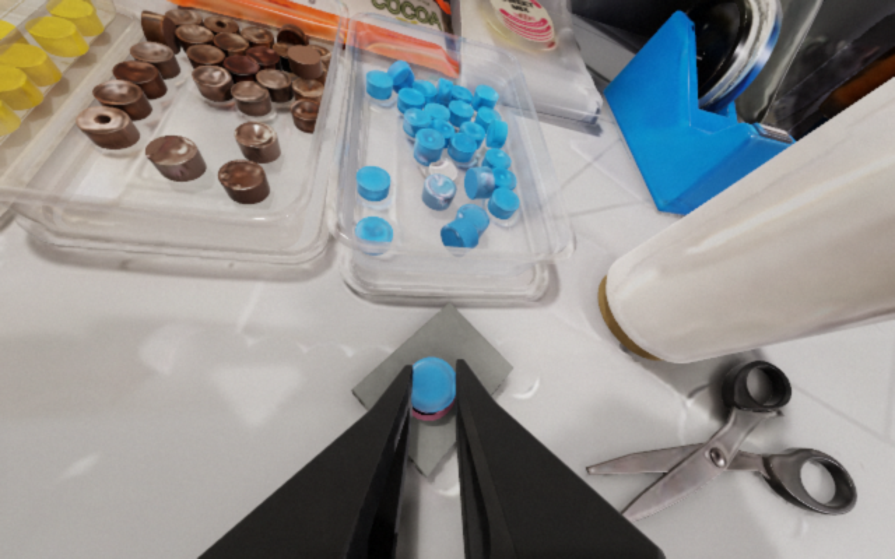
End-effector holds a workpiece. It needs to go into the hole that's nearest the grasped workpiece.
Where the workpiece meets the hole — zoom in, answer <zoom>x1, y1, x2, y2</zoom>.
<zoom>360, 340, 500, 480</zoom>
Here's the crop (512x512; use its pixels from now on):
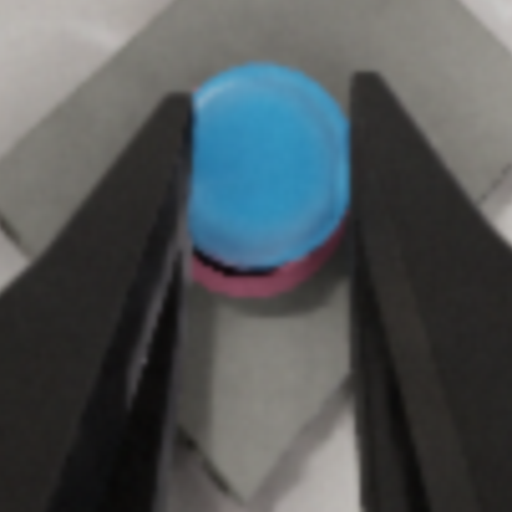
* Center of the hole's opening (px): (252, 180)
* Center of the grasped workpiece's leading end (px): (253, 174)
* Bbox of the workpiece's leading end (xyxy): [166, 86, 337, 269]
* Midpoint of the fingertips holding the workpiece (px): (271, 128)
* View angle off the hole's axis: 13°
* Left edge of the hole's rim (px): (163, 177)
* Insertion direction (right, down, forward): [-0.26, 0.44, 0.86]
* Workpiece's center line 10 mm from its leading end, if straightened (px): (272, 162)
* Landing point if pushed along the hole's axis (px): (248, 177)
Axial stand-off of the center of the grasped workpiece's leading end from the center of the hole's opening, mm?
Unclear when looking along the axis: about 0 to 8 mm. A side view would settle it.
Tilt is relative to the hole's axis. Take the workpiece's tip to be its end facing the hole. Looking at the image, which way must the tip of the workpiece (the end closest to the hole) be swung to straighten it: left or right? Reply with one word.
left
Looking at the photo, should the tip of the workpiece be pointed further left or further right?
It should be pointed further left.
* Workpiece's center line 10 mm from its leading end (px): (261, 162)
